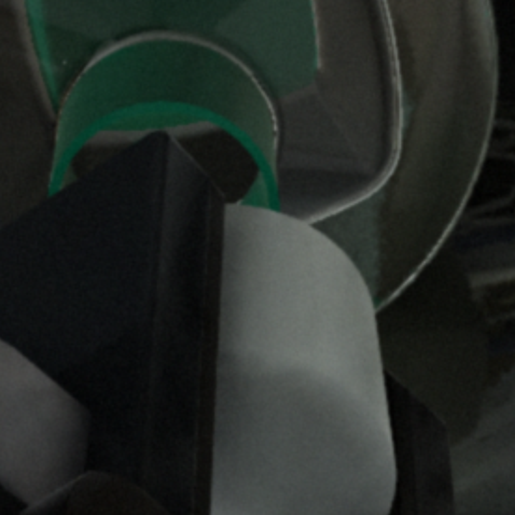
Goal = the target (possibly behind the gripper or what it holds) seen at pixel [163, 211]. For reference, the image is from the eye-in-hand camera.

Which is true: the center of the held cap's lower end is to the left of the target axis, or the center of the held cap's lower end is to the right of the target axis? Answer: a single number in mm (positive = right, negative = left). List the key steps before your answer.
Leading end at (218, 335), target at (163, 211)
Gap along the axis ≈ 27.5 mm
Pushed straight on, it lands at (213, 186)
Its miss has a component of 50.5 px right
Scale that way ≈ 11.56 px/mm
Offset = 50.5 / 11.56 = 4.4 mm
Final answer: 4.4

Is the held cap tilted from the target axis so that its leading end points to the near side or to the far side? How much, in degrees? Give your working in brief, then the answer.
If it were straight, the held cap would be seen about 28° from end-on
It's seen about 36° from end-on
Its rear end leans 36 - 28 = 8° to the far side, so its leading end points to the near side
Final answer: 8° to the near side

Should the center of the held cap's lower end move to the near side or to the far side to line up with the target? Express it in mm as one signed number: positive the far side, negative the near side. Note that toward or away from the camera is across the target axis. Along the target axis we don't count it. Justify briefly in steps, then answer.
Leading end at (218, 335), target at (163, 211)
Gap along the axis ≈ 27.5 mm
Pushed straight on, it lands at (213, 186)
Its miss has a component of 24.7 px to the near side
Scale that way ≈ 10.61 px/mm
Offset = 24.7 / 10.61 = 2.3 mm
Final answer: 2.3
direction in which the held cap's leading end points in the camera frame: [-0.02, -0.61, 0.79]
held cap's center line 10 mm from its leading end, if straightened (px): (220, 401)
